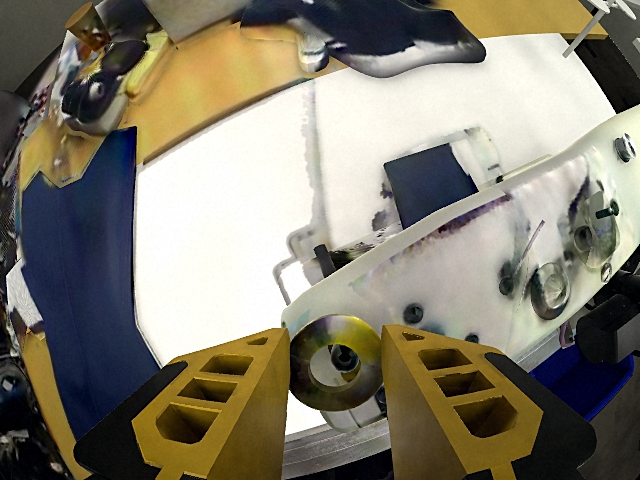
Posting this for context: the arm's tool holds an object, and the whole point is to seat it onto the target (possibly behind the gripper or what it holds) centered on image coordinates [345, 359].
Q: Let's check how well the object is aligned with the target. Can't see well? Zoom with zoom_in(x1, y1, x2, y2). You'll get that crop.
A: zoom_in(260, 280, 410, 430)
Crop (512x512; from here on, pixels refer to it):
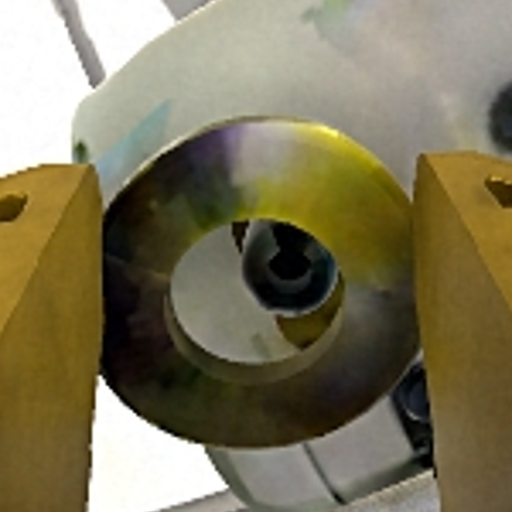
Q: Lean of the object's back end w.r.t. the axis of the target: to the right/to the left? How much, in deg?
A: Right, 0.5°
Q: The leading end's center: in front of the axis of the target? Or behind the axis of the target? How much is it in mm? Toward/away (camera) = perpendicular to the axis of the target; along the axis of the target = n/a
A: In front, 1.8 mm
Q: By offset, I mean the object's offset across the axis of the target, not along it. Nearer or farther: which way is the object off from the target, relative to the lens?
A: Nearer
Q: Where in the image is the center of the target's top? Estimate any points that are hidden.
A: (290, 271)
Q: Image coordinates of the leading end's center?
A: (253, 284)
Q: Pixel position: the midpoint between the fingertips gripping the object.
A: (257, 203)
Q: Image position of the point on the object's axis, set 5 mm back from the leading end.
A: (252, 302)
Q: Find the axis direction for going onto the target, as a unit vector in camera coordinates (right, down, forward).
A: [0.07, 0.14, 0.99]
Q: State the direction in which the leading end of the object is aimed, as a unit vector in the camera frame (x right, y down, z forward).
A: [0.05, 0.06, 1.00]
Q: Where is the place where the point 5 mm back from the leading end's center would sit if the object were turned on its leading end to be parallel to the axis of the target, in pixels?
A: (252, 298)
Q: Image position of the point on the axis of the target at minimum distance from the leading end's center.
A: (292, 300)
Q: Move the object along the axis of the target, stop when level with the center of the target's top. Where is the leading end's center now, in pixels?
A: (254, 256)
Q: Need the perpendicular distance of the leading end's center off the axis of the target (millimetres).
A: 4.5 mm
